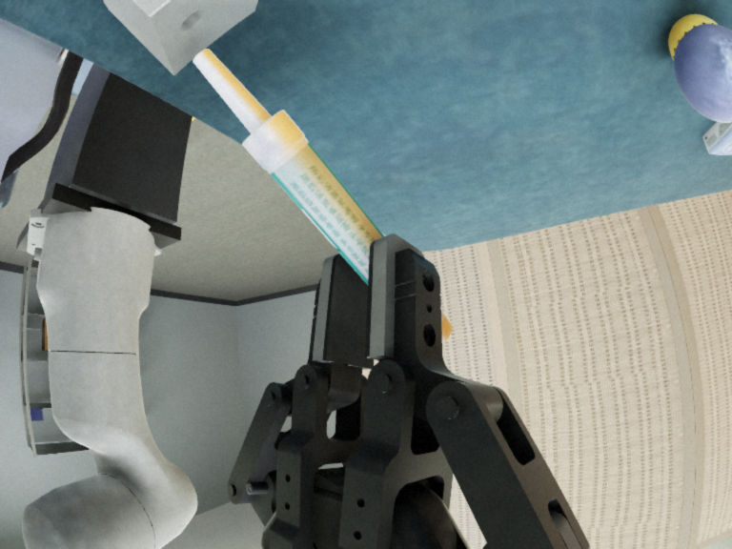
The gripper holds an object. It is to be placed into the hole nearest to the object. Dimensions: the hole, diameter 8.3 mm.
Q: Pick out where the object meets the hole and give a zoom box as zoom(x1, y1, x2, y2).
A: zoom(140, 0, 290, 150)
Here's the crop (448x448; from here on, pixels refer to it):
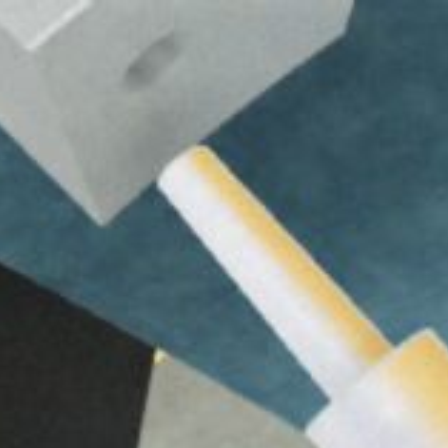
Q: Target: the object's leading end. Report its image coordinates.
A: (181, 165)
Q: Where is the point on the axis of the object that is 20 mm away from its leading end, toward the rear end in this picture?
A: (302, 304)
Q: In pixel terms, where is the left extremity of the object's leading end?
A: (158, 186)
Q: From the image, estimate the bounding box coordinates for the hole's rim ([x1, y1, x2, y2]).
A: [119, 30, 187, 93]
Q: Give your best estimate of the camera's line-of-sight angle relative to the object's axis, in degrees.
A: 71
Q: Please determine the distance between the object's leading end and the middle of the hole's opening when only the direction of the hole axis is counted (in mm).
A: 10
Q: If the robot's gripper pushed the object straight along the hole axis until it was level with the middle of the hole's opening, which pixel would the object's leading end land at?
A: (123, 107)
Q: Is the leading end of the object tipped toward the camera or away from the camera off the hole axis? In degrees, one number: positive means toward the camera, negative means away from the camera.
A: -3
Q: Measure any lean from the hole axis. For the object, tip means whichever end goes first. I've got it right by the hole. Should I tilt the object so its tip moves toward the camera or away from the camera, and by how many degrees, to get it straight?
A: Tip toward the camera, 3°
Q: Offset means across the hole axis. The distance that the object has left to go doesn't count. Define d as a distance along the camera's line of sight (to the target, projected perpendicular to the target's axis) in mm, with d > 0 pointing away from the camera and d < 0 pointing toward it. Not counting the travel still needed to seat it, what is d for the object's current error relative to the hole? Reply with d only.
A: 4
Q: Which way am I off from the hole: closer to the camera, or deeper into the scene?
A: Deeper into the scene.
